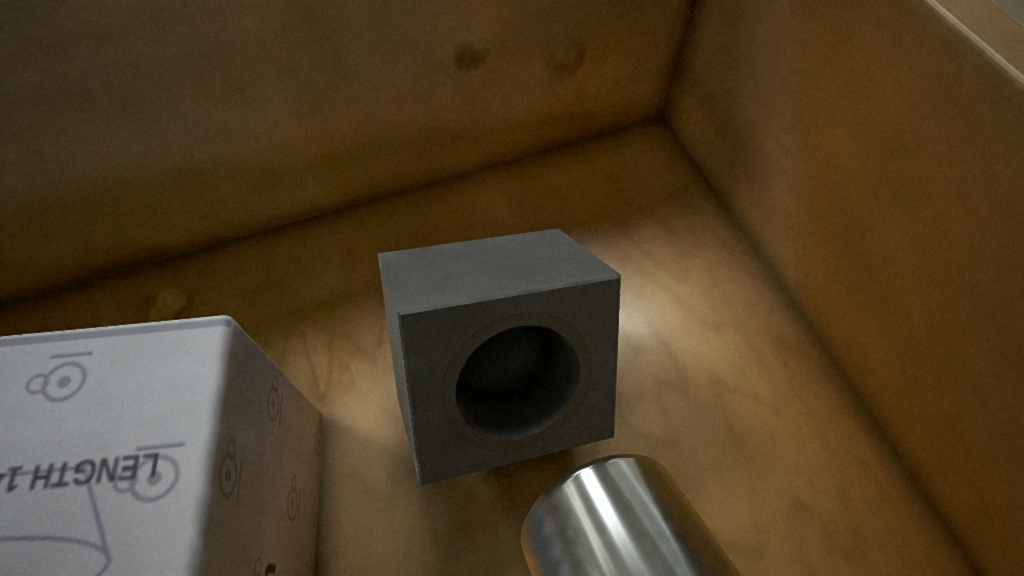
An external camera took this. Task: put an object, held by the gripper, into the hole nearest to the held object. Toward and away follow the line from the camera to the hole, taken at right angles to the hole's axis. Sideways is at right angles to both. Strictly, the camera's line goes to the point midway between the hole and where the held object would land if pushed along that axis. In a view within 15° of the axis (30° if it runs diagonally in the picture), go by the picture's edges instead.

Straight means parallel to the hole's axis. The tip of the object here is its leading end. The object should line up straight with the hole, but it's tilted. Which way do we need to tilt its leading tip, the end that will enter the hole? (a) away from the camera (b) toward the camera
a
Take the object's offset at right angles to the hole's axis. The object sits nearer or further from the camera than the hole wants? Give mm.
Further, 4.1 mm.
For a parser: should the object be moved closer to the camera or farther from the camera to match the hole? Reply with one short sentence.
It should be moved closer to the camera.
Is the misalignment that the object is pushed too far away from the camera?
Yes
